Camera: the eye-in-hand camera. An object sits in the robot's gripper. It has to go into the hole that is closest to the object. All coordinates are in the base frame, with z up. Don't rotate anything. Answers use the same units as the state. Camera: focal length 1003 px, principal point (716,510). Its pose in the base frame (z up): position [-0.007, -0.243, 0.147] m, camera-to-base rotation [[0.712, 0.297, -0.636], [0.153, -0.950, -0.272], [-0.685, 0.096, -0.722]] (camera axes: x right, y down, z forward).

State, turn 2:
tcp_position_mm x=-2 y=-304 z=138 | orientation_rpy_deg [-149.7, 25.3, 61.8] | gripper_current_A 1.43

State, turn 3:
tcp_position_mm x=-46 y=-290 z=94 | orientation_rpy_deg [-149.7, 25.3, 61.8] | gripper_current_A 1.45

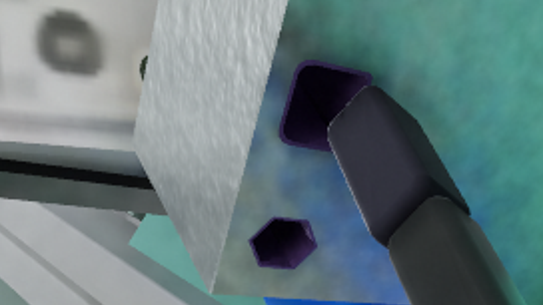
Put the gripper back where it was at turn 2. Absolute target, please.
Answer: x=-2 y=-304 z=138
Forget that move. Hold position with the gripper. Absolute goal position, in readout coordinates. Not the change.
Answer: x=-46 y=-290 z=94
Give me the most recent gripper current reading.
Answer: 1.45 A
